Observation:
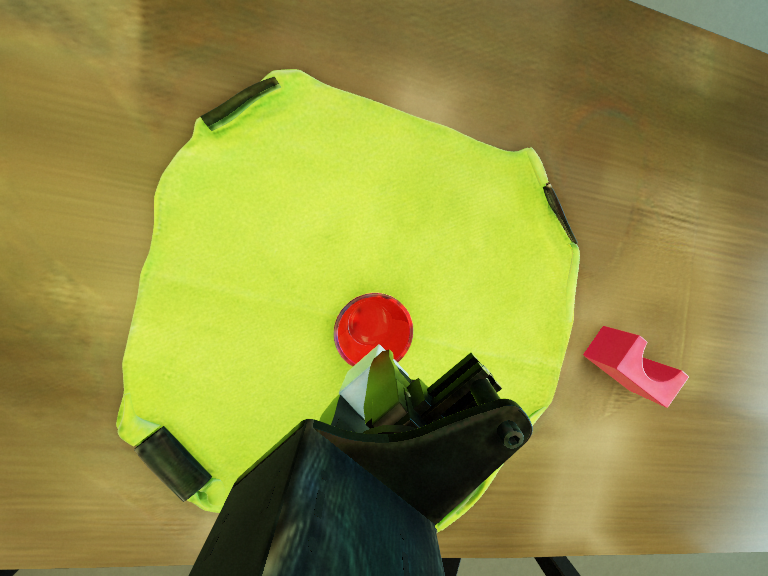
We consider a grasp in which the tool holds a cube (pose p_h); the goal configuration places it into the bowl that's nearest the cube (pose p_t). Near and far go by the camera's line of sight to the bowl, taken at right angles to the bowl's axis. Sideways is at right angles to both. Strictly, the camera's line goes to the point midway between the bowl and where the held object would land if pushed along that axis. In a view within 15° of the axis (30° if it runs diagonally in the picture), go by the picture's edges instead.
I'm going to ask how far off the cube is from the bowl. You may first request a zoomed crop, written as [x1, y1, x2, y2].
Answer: [250, 250, 470, 470]
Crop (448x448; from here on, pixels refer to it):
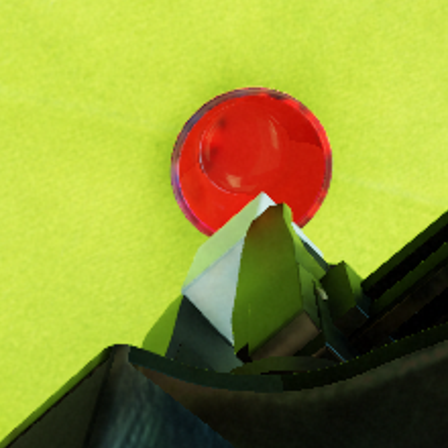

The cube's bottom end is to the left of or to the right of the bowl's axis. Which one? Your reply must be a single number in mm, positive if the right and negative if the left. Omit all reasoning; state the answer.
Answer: -6.7

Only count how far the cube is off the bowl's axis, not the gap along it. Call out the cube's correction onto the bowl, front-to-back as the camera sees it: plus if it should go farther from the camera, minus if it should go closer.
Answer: -16.3 mm

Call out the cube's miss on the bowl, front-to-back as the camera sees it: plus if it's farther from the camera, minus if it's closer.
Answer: +16.3 mm

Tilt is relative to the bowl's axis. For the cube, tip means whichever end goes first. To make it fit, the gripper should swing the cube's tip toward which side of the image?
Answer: Left

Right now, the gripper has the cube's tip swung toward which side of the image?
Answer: Right
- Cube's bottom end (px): (260, 250)
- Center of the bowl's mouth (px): (253, 169)
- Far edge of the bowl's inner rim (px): (279, 234)
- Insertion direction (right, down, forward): [-0.16, -0.11, 0.98]
